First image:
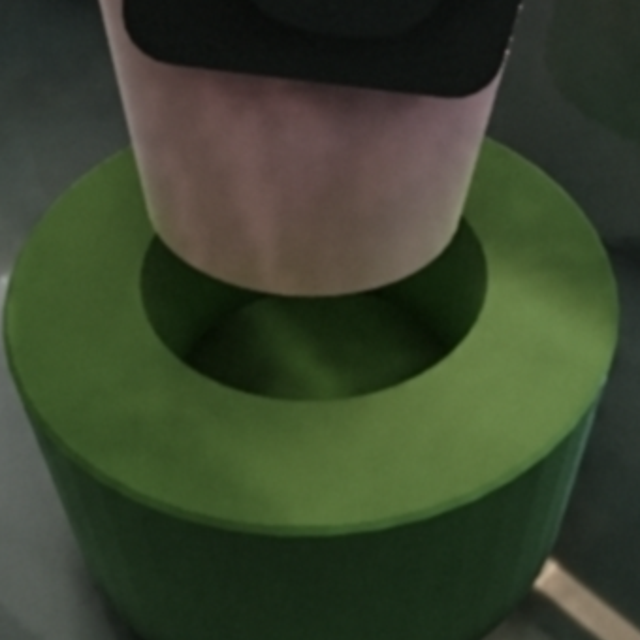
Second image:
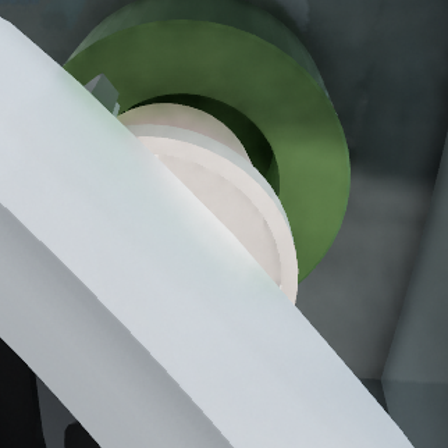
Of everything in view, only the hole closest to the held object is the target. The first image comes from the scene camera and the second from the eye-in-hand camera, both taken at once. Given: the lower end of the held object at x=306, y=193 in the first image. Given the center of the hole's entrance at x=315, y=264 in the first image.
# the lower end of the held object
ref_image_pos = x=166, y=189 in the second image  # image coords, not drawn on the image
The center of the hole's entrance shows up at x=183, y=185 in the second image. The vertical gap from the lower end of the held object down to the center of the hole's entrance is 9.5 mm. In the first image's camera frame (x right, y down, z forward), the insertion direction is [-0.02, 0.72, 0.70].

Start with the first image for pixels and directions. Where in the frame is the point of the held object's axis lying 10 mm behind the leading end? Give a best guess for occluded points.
x=307, y=133
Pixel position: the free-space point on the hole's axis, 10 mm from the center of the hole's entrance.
x=314, y=212
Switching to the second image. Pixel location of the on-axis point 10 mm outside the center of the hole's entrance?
x=180, y=202
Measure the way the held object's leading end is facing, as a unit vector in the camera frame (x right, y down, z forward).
[0.08, -0.34, 0.94]
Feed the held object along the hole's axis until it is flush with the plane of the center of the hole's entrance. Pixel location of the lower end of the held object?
x=169, y=174
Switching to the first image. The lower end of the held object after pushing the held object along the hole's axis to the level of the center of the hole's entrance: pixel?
x=307, y=243
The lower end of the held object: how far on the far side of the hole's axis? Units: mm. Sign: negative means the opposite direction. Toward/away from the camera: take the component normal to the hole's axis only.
5
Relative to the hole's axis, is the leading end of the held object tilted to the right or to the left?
Left
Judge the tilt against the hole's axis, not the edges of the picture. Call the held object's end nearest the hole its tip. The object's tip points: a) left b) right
a
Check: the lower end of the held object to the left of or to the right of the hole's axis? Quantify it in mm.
1 mm left
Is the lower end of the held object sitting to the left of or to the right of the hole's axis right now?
Left
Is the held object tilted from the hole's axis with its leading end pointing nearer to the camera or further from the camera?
Nearer
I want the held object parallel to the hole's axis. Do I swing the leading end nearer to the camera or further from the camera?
Further
